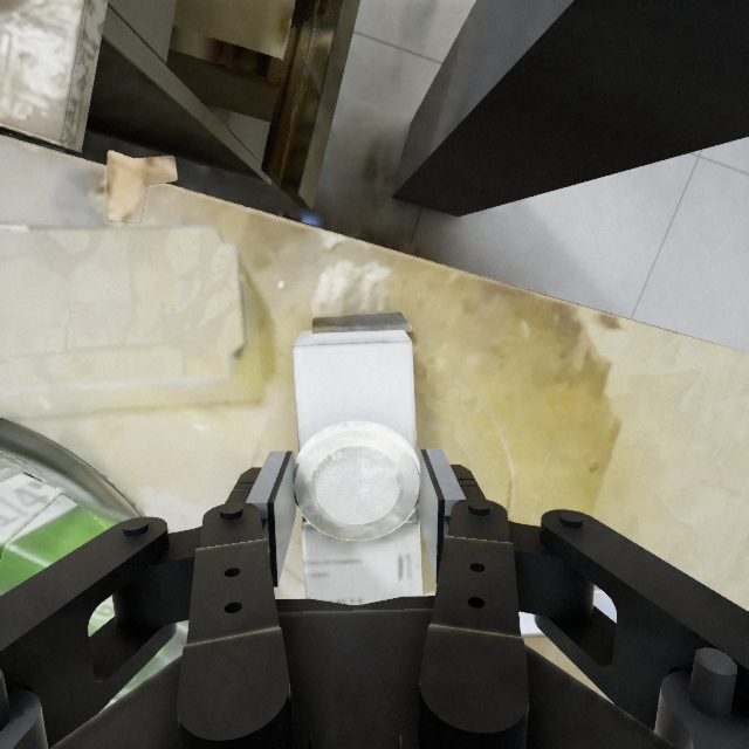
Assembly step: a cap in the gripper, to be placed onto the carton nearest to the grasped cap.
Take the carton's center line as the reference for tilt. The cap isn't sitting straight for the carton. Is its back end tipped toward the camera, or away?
Away
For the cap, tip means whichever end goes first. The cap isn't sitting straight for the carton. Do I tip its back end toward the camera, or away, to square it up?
Toward
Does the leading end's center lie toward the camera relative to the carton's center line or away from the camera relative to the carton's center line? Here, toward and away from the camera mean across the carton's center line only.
Away
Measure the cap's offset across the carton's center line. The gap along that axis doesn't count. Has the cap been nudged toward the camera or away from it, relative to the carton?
Away from it
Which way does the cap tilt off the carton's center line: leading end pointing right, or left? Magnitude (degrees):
Right, 2.0 degrees
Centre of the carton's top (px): (358, 438)
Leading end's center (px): (357, 478)
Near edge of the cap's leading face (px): (352, 419)
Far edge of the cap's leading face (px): (361, 533)
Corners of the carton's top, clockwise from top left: (289, 345), (417, 339), (420, 522), (302, 529)
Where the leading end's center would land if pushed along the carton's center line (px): (356, 468)
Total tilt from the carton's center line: 5.0 degrees
